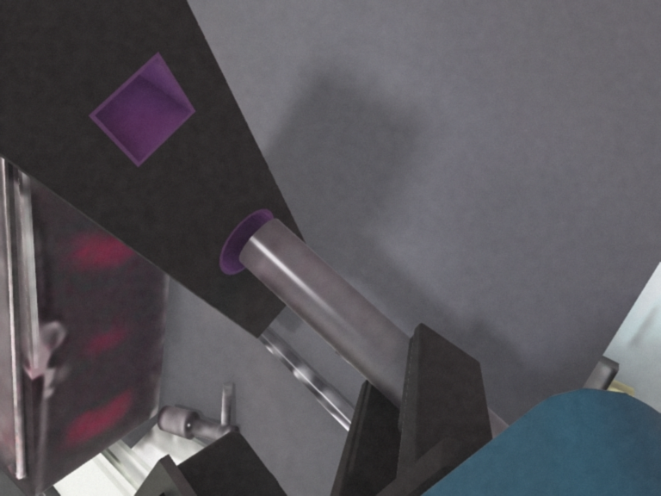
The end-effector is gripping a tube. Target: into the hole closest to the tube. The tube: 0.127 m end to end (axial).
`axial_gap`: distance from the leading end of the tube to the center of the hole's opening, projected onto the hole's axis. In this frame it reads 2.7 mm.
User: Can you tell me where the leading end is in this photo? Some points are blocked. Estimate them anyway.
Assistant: (256,237)
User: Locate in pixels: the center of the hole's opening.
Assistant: (248,242)
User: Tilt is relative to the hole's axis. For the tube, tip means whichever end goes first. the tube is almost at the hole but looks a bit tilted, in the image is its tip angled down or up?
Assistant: its tip is angled up.
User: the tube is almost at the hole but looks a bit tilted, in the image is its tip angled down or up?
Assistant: its tip is angled up.
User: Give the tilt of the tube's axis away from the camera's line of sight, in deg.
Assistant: 73°
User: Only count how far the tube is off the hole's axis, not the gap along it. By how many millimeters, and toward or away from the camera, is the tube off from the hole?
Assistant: 2.6 mm toward the camera.
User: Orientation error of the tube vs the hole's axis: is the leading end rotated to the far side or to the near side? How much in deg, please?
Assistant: Near side, 11°
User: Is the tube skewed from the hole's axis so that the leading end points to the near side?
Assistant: Yes
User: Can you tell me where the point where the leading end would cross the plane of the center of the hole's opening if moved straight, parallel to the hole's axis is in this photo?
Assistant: (250,233)
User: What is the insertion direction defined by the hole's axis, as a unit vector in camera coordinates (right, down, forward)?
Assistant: [-0.75, -0.56, 0.34]
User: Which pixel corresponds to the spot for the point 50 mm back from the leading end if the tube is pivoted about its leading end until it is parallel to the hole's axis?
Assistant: (365,324)
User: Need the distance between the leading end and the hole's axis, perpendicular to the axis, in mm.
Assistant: 4.1 mm
